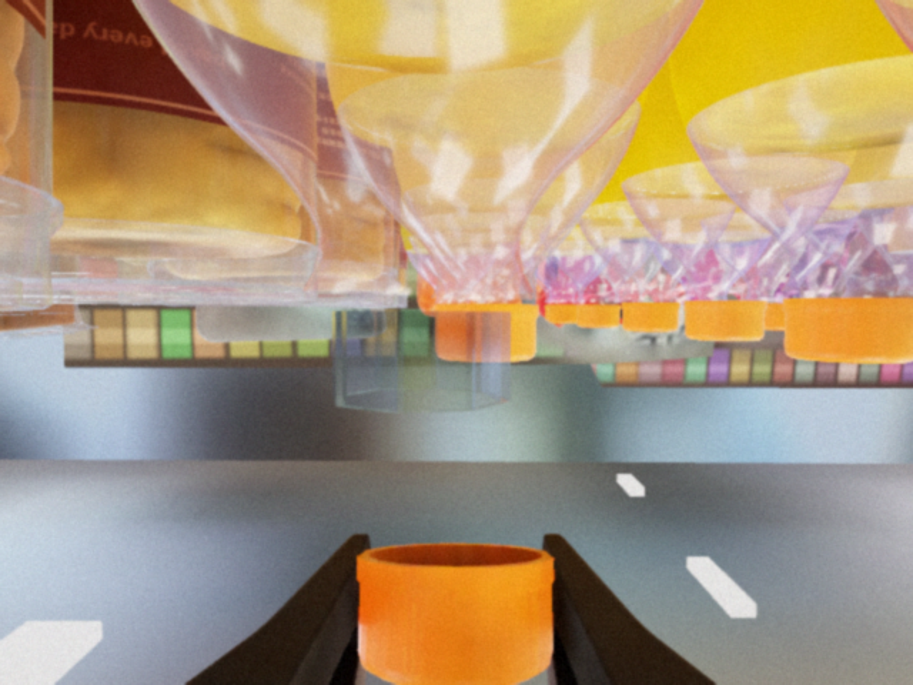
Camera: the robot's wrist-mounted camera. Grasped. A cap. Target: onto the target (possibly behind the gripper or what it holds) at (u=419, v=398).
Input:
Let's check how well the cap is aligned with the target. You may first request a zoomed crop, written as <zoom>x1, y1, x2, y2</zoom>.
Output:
<zoom>270, 235, 720, 685</zoom>
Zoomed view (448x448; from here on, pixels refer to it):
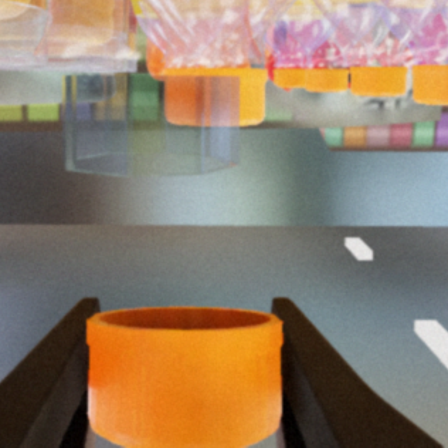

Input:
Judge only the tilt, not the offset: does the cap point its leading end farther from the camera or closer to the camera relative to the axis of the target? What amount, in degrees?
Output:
15 deg farther

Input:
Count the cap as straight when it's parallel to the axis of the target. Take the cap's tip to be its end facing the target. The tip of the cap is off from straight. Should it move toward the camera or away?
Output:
toward

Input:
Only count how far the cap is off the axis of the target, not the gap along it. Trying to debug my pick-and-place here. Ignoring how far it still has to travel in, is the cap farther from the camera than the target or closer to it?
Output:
Farther

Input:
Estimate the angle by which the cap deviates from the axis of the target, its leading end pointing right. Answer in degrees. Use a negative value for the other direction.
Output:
0

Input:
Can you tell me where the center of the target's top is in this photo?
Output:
(148, 162)

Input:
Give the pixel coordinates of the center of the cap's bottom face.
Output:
(185, 317)

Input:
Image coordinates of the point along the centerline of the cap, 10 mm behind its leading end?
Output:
(184, 383)

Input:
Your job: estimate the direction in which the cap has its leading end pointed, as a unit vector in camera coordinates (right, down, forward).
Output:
[0.00, -0.98, 0.20]

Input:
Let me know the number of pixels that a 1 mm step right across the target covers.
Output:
6.8

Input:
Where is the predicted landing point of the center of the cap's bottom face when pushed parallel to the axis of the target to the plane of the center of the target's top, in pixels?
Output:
(185, 155)

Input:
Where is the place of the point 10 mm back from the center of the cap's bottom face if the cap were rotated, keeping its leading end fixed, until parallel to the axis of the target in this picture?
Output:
(184, 377)
